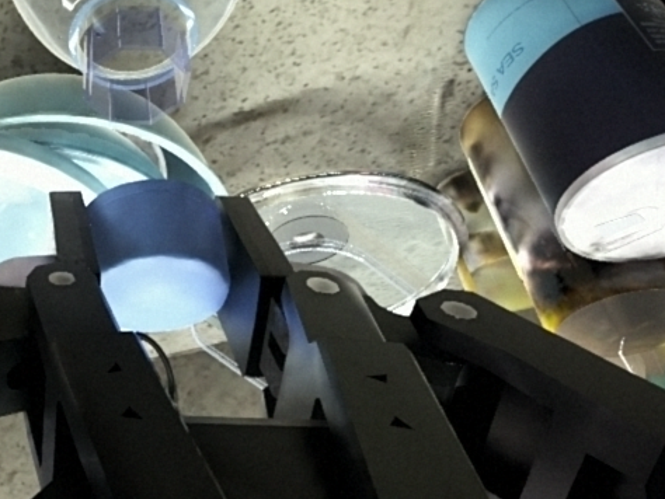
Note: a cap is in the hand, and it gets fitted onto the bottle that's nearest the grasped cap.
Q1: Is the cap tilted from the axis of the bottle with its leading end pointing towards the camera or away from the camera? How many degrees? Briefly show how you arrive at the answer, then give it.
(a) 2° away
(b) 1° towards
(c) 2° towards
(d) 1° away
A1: Leading end at (147, 224)
10 mm back along its center line: (151, 262)
If it were straight, that would be at (150, 261)
The difference has a component of 1.0 px away from the camera
At about 2.91 px/mm, that's 1.0 / 2.91 = 0.3 mm
Its back end leans asin(0.3 / 10) = 2° that way, so its leading end points towards the camera
=> c
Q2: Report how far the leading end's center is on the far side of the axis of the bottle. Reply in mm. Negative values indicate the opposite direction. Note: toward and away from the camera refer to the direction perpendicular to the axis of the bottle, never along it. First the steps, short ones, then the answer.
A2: Leading end at (147, 224), bottle at (136, 86)
Gap along the axis ≈ 29.4 mm
Pushed straight on, it lands at (140, 129)
Its miss has a component of 43.2 px away from the camera
Scale that way ≈ 3.21 px/mm
Offset = 43.2 / 3.21 = 13.5 mm
=> 13.5
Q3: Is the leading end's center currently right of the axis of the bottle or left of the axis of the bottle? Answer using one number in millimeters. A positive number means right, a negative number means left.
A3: 0.2
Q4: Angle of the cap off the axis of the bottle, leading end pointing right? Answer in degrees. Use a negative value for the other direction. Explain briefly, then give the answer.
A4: Leading end at (147, 224)
10 mm back along its center line: (151, 262)
If it were straight, that would be at (150, 261)
The difference has a component of 1.0 px right
At about 4.93 px/mm, that's 1.0 / 4.93 = 0.2 mm
Its back end leans asin(0.2 / 10) = 1° that way, so its leading end points left
=> -1
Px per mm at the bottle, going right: 4.5
